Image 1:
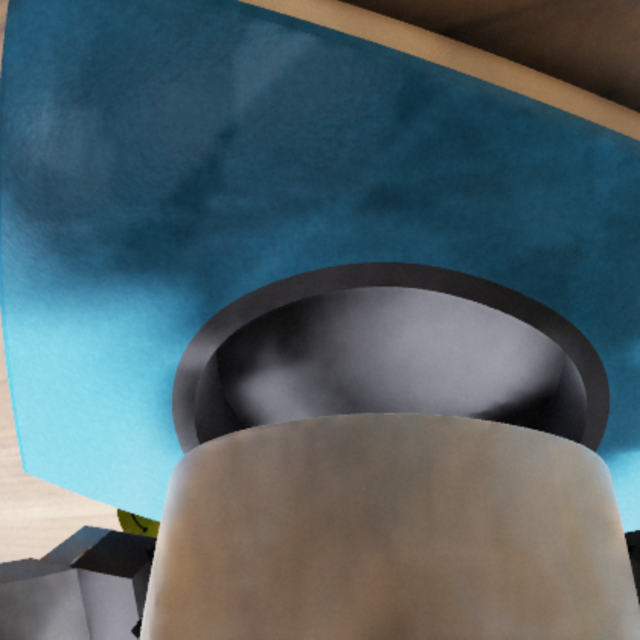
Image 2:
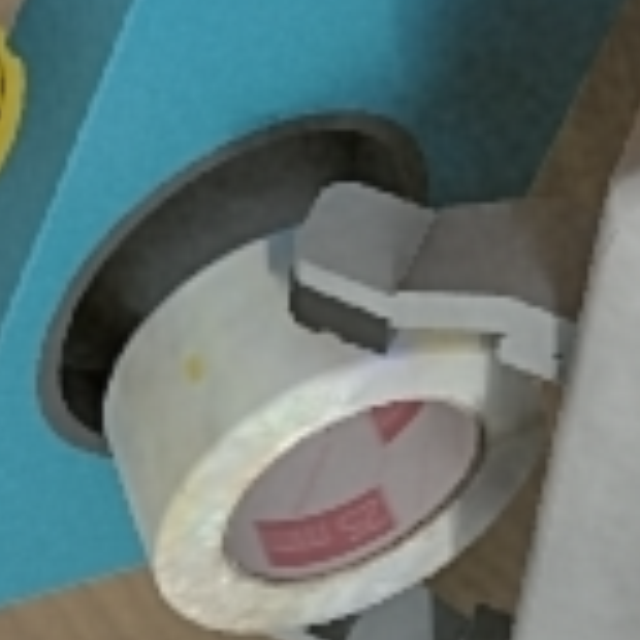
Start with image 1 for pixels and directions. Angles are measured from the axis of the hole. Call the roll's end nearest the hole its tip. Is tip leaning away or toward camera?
toward

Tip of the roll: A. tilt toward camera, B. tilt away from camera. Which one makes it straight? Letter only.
B

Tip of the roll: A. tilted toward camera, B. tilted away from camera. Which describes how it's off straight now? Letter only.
A

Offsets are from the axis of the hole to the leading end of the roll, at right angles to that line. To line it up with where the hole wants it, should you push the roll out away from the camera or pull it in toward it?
Push out

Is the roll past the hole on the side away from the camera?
No

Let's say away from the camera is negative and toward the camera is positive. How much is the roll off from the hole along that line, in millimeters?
+1 mm
